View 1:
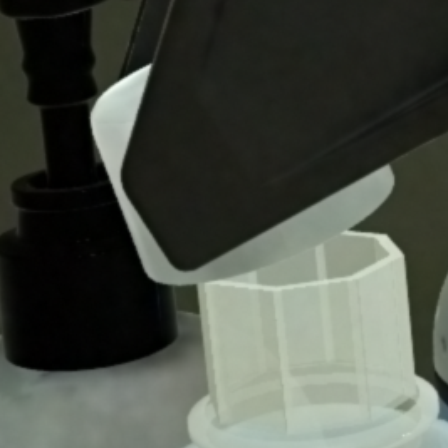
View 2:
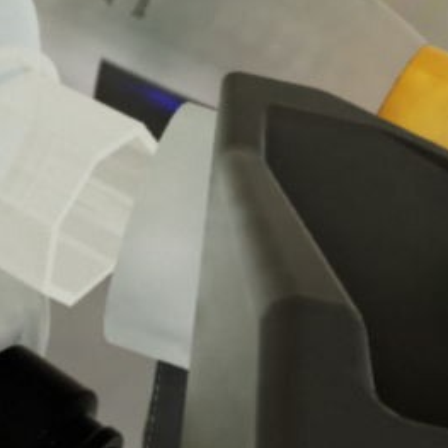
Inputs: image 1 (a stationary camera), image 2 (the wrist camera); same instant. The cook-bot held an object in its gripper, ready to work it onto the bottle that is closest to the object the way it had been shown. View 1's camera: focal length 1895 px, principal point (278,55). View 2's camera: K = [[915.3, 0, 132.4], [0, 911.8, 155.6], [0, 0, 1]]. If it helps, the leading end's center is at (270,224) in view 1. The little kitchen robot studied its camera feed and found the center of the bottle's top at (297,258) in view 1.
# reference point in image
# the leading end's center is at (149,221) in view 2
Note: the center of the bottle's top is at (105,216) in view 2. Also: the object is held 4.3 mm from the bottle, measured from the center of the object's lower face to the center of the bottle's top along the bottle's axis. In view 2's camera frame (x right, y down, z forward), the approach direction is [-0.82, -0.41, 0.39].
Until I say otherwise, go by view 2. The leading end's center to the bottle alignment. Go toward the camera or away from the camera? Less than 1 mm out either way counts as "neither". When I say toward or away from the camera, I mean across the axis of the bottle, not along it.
Toward
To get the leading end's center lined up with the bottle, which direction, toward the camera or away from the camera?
Toward
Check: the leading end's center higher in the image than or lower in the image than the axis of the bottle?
Higher
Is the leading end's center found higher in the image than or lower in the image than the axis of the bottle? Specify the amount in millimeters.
Higher, 1.9 mm
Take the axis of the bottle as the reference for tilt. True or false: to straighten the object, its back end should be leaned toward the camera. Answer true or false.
true
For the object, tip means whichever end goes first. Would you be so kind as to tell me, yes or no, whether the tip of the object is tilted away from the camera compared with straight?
No
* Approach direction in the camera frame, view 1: [0.10, 0.98, 0.17]
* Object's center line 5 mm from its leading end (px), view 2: (190,235)
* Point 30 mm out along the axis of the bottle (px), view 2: (343,345)
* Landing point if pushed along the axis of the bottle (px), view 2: (119,205)
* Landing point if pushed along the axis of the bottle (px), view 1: (274,262)
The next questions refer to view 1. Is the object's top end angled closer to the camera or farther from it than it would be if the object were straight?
It's angled closer to the camera.
